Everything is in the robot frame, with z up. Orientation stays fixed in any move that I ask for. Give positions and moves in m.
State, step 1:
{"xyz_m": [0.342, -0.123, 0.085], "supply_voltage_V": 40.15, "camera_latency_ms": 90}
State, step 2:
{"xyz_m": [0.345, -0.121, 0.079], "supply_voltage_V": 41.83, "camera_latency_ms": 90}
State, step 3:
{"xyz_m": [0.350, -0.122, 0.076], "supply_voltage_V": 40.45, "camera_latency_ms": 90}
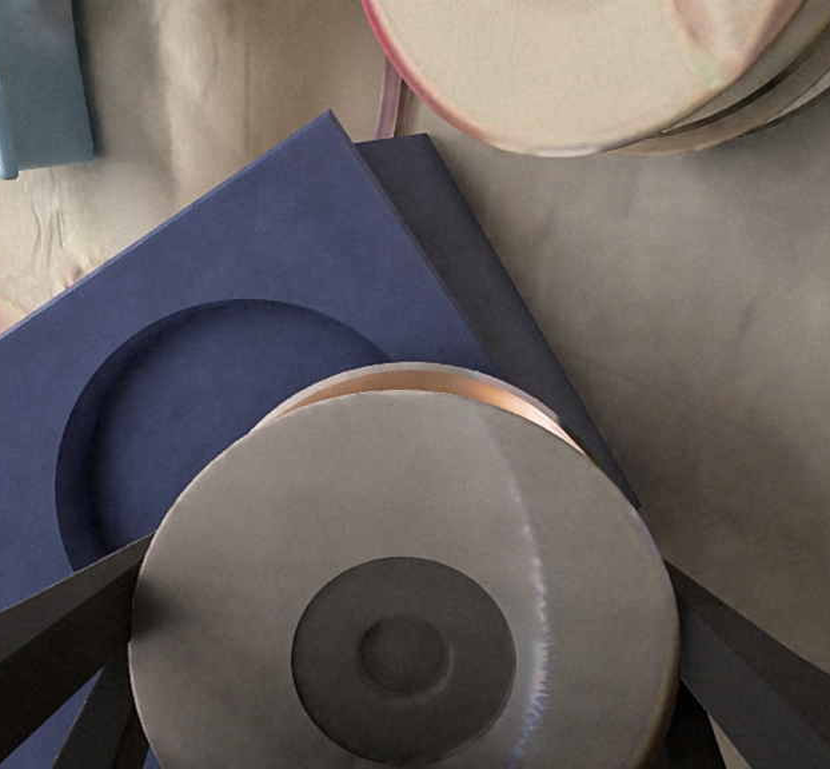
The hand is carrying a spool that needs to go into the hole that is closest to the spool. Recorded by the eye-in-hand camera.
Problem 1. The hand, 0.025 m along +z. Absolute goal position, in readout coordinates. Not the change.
[0.350, -0.122, 0.101]
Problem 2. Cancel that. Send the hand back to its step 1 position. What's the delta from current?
[-0.008, -0.001, 0.009]
